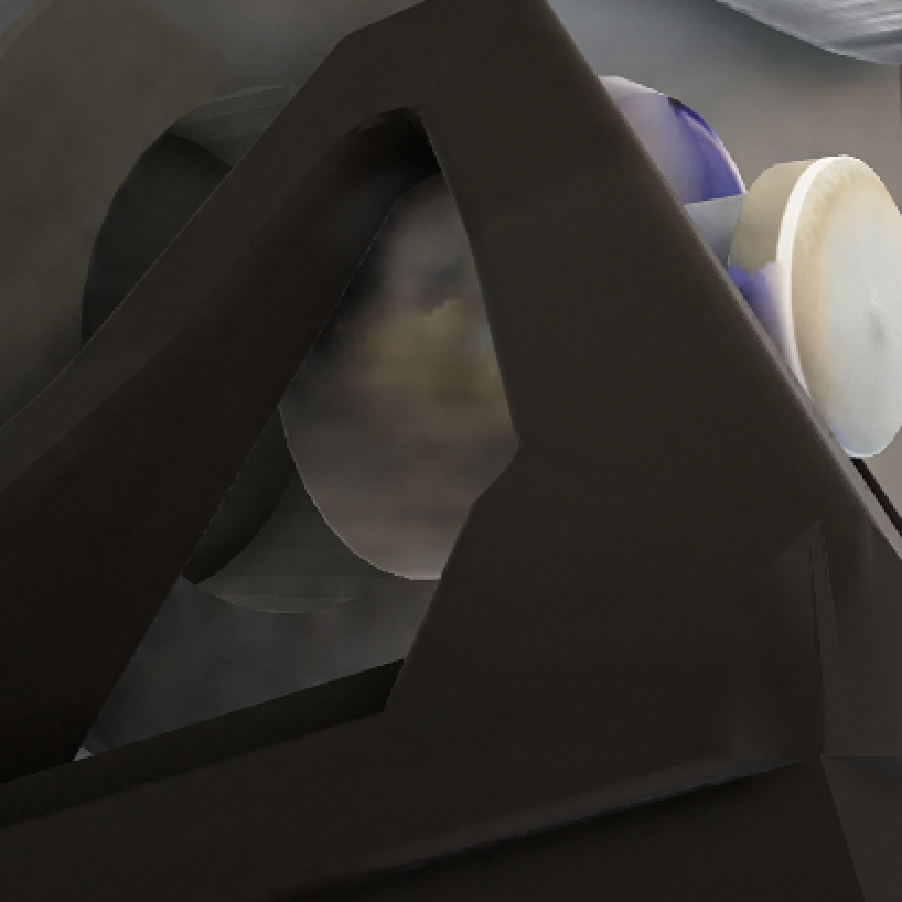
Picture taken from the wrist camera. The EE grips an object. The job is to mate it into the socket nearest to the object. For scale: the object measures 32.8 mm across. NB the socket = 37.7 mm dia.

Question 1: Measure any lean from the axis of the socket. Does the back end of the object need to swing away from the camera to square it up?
No
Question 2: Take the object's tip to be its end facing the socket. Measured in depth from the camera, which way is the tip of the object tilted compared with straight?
Toward the camera
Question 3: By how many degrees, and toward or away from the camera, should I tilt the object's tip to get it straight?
8 degrees, away from the camera.
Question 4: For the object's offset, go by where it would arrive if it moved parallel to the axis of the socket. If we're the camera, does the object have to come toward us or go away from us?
toward us
